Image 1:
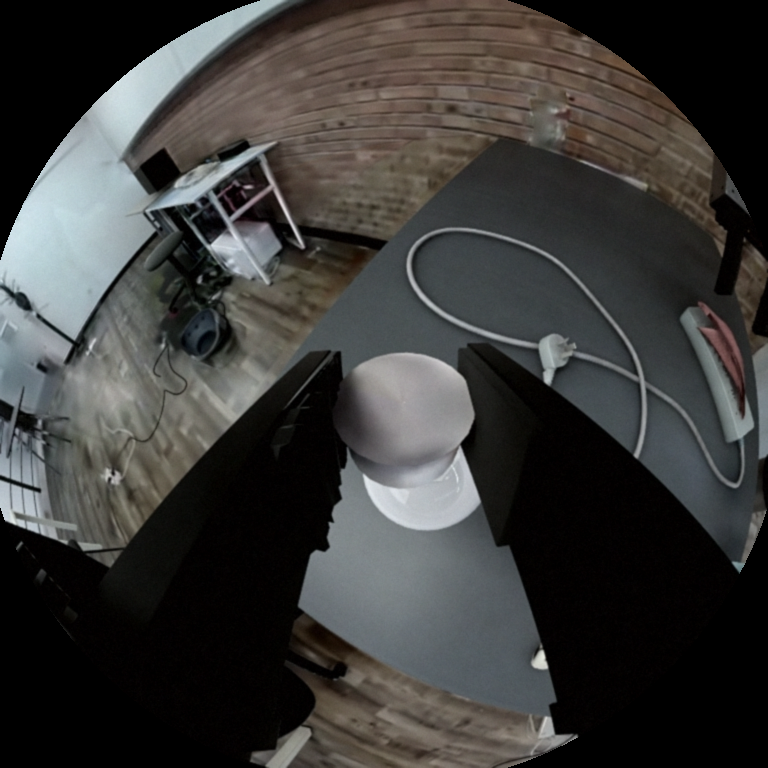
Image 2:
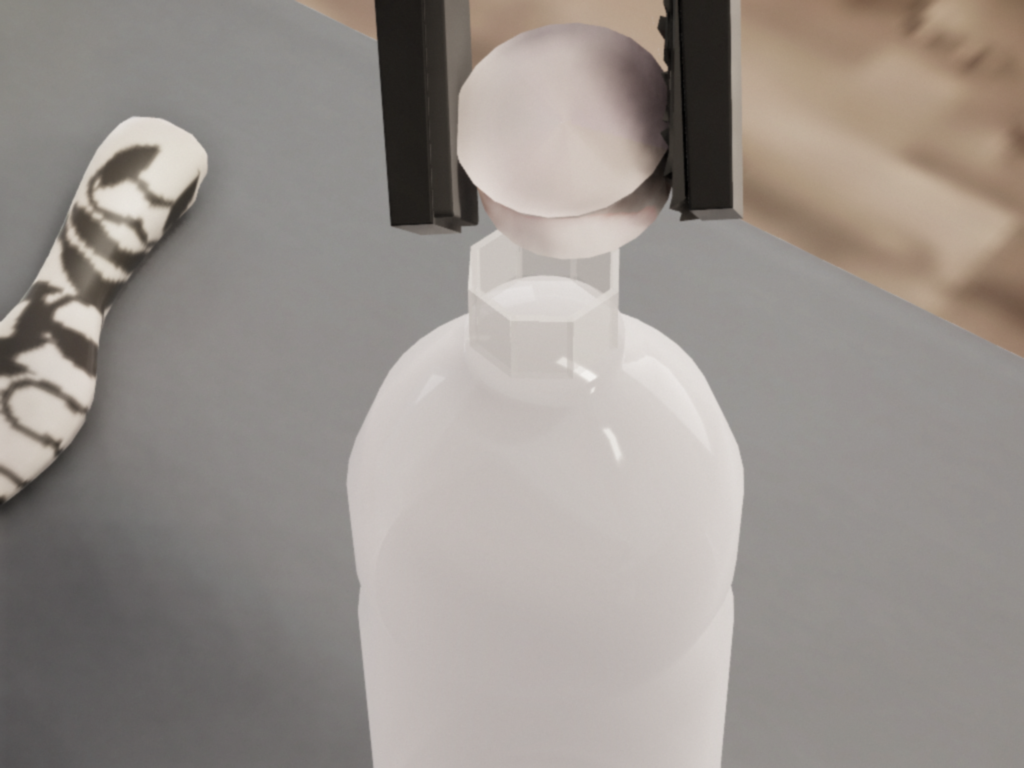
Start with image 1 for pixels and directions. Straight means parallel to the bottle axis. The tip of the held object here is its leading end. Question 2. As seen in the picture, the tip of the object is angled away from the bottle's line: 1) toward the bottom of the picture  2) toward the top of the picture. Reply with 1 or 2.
1
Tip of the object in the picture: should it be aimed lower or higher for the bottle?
higher
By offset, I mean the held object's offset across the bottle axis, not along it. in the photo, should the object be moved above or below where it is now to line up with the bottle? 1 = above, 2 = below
1
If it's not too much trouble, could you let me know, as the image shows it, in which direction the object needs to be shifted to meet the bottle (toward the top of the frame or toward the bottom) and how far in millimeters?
Toward the top of the frame, 0.6 mm
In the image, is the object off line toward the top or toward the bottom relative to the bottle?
Toward the bottom
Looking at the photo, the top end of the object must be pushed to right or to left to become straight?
left
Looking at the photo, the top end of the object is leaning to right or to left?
right
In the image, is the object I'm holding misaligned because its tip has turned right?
No
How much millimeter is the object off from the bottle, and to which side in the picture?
5.1 mm to the left
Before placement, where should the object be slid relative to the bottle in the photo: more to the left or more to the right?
It should be slid more to the right.
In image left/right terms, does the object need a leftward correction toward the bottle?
No
